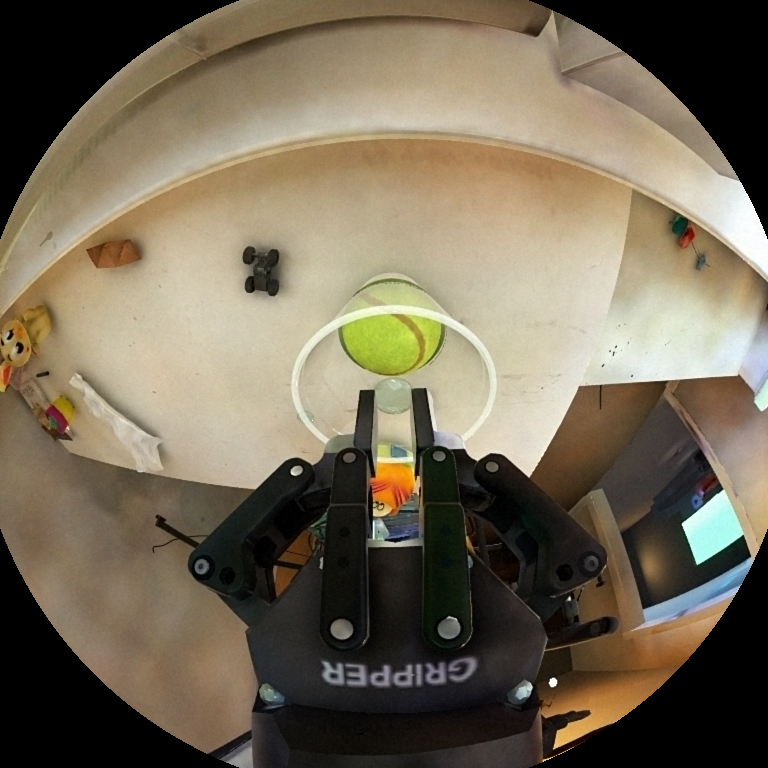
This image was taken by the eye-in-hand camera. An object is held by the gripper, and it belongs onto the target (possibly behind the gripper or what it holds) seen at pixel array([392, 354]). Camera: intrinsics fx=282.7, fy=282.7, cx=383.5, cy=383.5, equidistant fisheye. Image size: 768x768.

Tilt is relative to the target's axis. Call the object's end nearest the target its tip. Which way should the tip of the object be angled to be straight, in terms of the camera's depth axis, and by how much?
Toward the camera, 5.7°
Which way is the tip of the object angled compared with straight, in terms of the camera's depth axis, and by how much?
Away from the camera, 5.7°
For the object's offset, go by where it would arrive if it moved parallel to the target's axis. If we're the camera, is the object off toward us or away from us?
away from us
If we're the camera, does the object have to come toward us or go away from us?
toward us
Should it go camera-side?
Yes.
